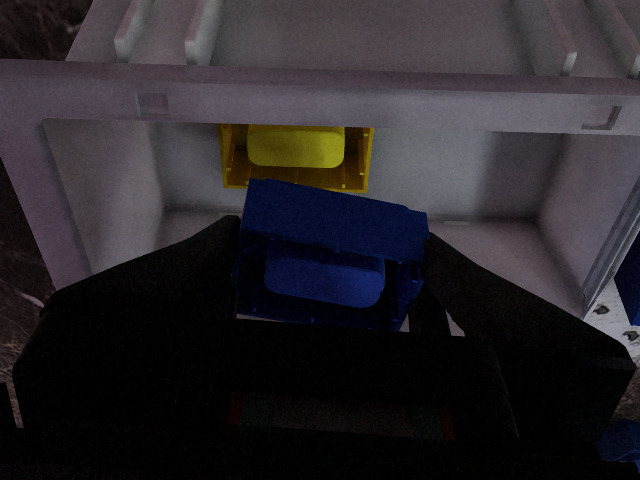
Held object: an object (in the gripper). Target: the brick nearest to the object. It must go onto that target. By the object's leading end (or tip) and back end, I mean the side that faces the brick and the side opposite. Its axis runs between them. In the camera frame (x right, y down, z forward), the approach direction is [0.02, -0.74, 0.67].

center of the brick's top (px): [295, 154]
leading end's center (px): [326, 226]
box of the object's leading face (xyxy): [244, 175, 413, 271]
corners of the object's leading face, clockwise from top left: [259, 175], [413, 206], [384, 271], [244, 245]
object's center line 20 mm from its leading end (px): [324, 278]
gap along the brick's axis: 31 mm
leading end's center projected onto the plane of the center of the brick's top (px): [327, 154]
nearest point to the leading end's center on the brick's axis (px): [290, 226]

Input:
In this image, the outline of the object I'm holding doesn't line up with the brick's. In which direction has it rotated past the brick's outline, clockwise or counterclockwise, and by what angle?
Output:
Clockwise, 11°.

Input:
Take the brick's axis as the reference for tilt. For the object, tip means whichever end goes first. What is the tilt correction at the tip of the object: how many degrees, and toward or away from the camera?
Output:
4° toward the camera

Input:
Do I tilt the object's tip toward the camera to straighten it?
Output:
Yes.

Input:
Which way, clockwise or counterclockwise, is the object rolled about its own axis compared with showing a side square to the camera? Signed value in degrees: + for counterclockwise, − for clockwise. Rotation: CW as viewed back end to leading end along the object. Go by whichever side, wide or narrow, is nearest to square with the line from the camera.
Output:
-12

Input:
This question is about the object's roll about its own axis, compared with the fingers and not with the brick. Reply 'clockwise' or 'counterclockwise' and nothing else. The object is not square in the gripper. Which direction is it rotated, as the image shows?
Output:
clockwise

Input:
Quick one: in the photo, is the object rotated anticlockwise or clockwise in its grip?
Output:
It's rotated clockwise in its grip.

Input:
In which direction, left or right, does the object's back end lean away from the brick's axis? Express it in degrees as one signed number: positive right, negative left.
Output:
-1
